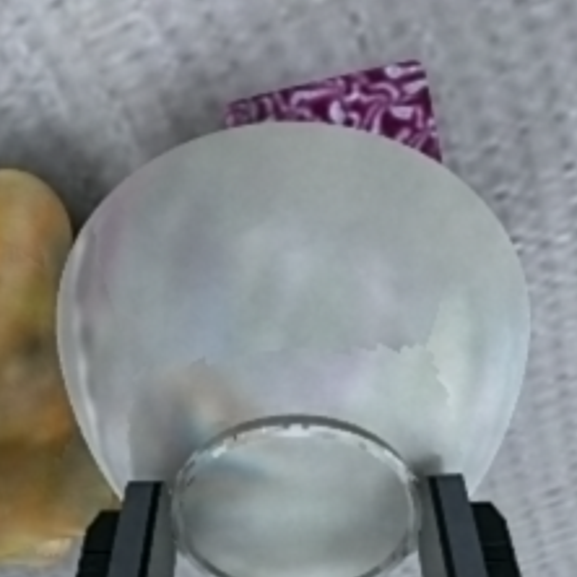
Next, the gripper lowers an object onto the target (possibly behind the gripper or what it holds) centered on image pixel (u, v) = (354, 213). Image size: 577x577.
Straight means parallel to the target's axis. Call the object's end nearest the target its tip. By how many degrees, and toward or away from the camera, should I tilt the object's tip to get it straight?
2 degrees, toward the camera.
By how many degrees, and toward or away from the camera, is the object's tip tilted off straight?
2 degrees, away from the camera.
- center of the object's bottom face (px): (293, 345)
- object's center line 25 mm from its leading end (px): (294, 408)
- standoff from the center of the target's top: 6.3 cm
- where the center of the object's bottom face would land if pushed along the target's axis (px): (292, 225)
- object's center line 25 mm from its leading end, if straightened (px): (294, 411)
